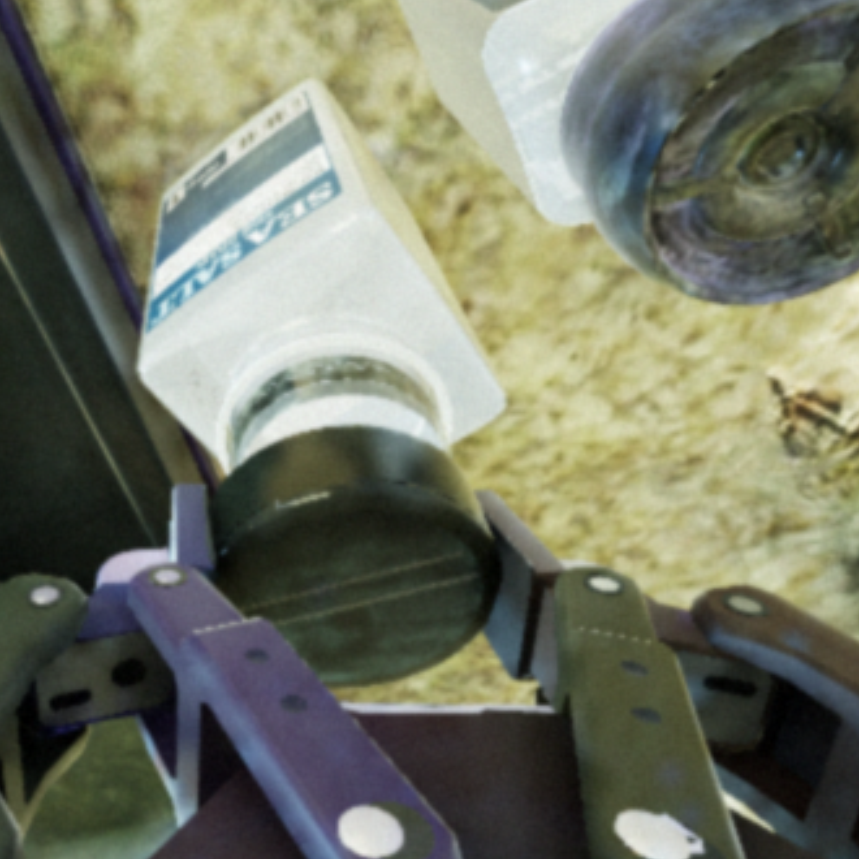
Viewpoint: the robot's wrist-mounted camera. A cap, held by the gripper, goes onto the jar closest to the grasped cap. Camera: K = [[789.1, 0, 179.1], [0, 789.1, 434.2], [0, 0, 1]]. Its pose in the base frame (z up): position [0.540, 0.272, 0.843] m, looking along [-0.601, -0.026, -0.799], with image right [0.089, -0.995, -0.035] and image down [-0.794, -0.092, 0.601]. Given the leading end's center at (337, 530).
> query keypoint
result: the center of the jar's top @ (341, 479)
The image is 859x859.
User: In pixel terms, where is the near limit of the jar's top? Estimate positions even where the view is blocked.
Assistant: (325, 390)
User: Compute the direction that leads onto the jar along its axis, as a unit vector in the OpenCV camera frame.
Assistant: [0.03, -0.60, 0.80]
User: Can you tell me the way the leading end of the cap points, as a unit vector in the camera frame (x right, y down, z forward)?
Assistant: [0.02, -0.61, 0.80]
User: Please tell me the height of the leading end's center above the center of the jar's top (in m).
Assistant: 0.0178 m
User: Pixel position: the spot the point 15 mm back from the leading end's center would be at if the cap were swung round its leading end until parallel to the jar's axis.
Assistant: (347, 585)
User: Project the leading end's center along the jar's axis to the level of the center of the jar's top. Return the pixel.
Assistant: (327, 474)
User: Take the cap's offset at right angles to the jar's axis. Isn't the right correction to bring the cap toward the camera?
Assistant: No
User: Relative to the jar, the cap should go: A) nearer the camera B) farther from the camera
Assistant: B
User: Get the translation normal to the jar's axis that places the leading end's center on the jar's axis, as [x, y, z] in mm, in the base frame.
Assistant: [-1.2, -3.4, 0.0]
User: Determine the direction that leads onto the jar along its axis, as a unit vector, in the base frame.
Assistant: [0.00, 0.00, -1.00]
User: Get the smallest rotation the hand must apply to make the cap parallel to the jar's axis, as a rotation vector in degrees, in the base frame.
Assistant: [-1, 0, 0]
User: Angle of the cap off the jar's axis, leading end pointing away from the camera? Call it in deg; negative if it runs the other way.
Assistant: -1
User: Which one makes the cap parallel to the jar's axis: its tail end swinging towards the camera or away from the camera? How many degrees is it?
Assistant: towards, 1°
